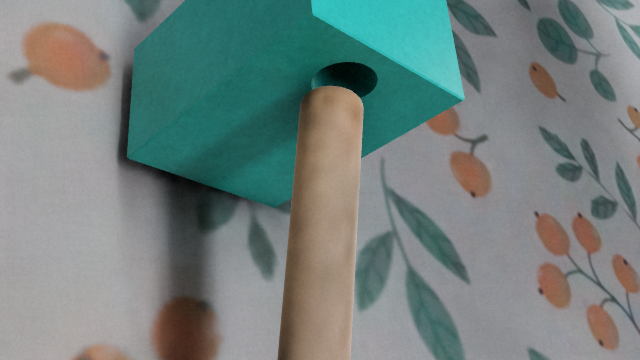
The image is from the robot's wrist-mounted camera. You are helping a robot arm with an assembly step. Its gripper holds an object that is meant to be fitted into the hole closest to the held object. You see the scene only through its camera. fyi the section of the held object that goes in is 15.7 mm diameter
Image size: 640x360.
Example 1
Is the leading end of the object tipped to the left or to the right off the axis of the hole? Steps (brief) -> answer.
Leading end at (332, 92)
50 mm back along its center line: (319, 287)
If it were straight, that would be at (349, 280)
The difference has a component of 31.5 px to the left
At about 4.51 px/mm, that's 31.5 / 4.51 = 7.0 mm
Its rear end leans asin(7.0 / 50) = 8° that way, so its leading end points to the right
Answer: Right
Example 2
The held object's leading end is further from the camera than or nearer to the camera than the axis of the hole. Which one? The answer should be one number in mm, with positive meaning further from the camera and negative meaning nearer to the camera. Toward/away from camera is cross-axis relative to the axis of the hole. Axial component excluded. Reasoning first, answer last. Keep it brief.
Leading end at (332, 92), hole at (344, 82)
Gap along the axis ≈ 1.3 mm
Pushed straight in, it lands at (332, 88)
Its miss has a component of 4.5 px further from the camera
Scale that way ≈ 2.35 px/mm
Offset = 4.5 / 2.35 = 1.9 mm
Answer: +1.9
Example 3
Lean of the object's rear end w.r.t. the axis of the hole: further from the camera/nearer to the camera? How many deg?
6° further
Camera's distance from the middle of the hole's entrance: 18.6 cm
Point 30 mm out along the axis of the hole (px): (354, 189)
